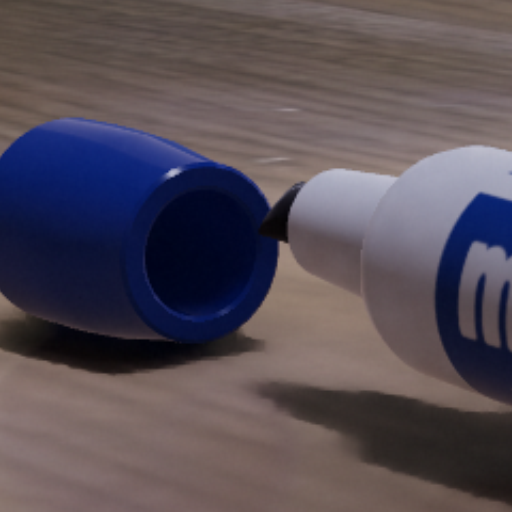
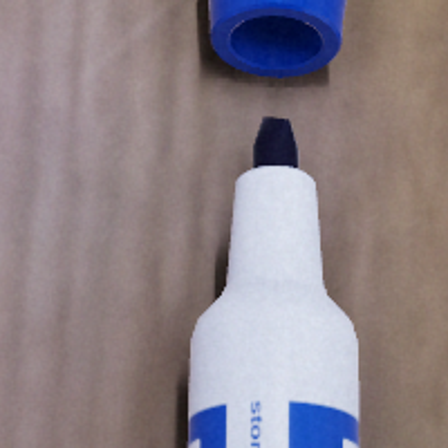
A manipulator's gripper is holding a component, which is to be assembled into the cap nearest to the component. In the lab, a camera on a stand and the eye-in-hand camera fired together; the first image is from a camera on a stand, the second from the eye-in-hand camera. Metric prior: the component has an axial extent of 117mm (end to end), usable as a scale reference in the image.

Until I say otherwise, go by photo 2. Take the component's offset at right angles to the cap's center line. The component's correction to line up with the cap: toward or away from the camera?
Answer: Away
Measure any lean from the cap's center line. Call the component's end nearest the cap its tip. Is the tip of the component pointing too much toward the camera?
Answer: Yes
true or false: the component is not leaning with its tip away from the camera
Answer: true
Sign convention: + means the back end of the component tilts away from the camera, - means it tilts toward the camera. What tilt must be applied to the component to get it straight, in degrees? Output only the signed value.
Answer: -3
